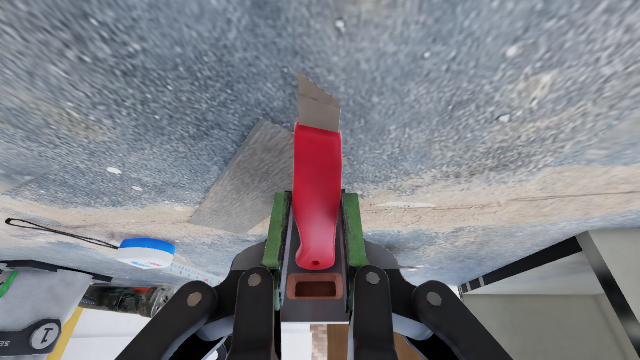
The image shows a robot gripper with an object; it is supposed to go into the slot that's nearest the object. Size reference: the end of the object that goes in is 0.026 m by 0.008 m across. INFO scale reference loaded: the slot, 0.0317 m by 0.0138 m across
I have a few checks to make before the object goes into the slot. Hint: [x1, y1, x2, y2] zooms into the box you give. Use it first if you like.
[190, 160, 360, 330]
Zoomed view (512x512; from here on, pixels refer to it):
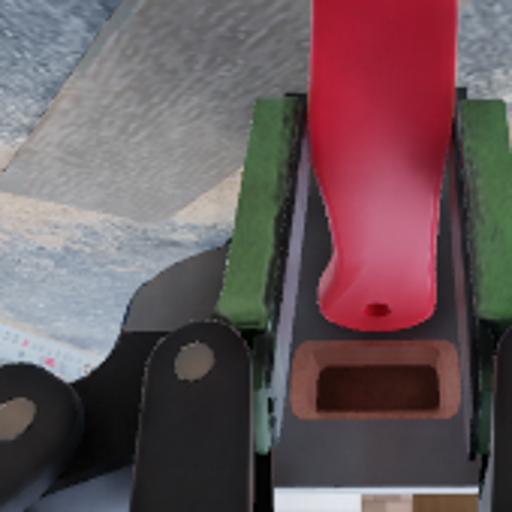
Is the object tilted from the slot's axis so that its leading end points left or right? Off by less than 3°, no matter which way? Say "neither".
neither
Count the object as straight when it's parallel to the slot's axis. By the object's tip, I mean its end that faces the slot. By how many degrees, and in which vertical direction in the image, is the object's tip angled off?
9.3° down
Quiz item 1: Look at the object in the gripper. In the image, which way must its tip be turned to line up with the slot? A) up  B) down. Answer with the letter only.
A
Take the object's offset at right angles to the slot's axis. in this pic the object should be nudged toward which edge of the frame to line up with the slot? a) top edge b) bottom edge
b
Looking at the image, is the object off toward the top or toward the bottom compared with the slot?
It's off toward the top of the image.
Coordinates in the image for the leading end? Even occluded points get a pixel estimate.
(376, 317)
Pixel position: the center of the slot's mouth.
(375, 378)
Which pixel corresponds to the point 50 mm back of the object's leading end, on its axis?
(376, 211)
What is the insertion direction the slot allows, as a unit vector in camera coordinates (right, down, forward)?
[0.01, 0.52, 0.85]
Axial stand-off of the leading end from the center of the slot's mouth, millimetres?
Hard to tell from nearly end-on: roughly 0 to 17 mm. A side view would settle it.
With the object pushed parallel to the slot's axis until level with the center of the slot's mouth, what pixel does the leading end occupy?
(377, 320)
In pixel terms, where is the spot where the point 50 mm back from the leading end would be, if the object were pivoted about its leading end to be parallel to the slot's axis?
(370, 253)
